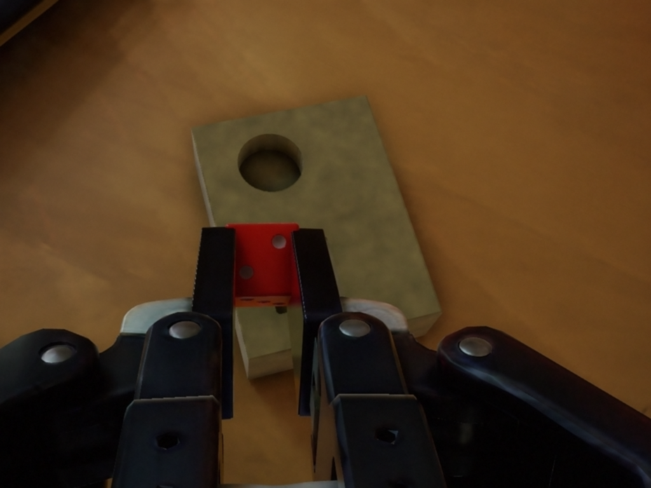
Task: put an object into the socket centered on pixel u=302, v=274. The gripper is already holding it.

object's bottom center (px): (262, 273)
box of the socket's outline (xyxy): [259, 235, 345, 314]
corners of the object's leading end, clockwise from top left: (227, 240), (295, 239), (297, 306), (227, 307)
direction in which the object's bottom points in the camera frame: [-0.09, 0.23, 0.97]
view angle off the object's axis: 11°
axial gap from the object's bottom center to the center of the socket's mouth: 32 mm
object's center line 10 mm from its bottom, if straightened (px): (263, 256)
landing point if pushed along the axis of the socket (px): (259, 315)
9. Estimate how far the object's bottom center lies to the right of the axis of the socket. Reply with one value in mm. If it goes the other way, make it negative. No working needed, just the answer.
-10
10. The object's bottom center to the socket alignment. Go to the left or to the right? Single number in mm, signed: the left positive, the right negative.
-10
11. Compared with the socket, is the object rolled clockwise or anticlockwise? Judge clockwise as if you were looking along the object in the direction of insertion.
clockwise
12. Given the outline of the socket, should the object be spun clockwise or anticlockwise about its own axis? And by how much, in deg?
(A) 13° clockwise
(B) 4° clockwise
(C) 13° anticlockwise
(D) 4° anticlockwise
C
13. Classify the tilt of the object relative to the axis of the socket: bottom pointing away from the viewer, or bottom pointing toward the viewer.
away
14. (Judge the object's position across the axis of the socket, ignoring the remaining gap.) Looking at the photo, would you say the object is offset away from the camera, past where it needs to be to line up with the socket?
No
